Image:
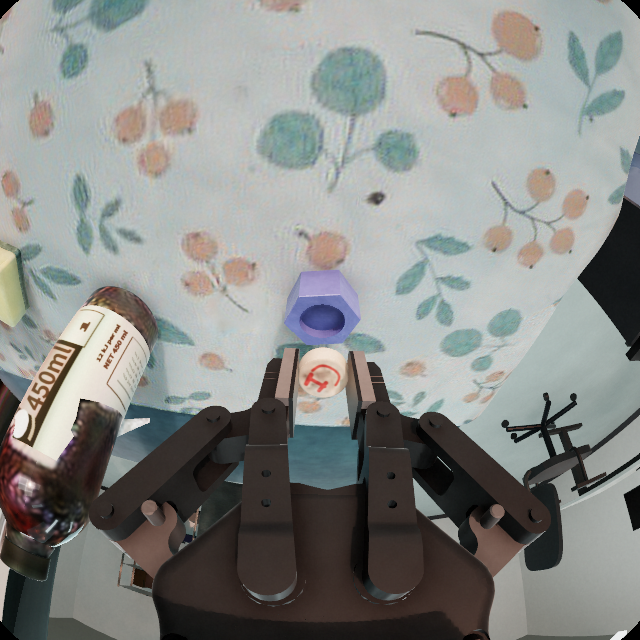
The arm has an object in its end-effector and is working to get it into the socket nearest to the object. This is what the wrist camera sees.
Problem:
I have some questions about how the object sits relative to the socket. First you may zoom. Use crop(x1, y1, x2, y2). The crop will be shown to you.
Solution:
crop(260, 270, 400, 410)
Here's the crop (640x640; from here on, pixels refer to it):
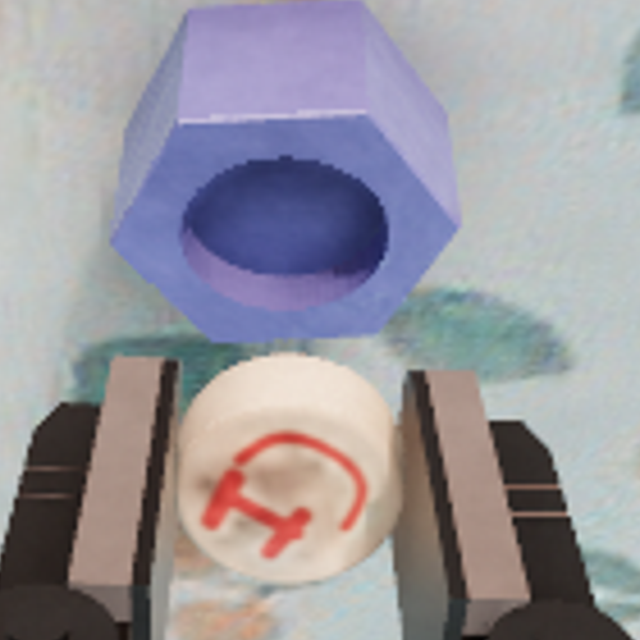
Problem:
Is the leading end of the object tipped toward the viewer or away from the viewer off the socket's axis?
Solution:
Away
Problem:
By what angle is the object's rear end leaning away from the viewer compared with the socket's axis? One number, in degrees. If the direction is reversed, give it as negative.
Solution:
-18
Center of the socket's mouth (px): (284, 237)
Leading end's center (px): (288, 444)
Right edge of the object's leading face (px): (398, 444)
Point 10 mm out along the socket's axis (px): (284, 296)
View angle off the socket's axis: 43°
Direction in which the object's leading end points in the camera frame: [0.01, -0.43, 0.90]
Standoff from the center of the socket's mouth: 31.8 mm
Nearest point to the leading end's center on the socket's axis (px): (283, 443)
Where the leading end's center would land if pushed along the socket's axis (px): (289, 238)
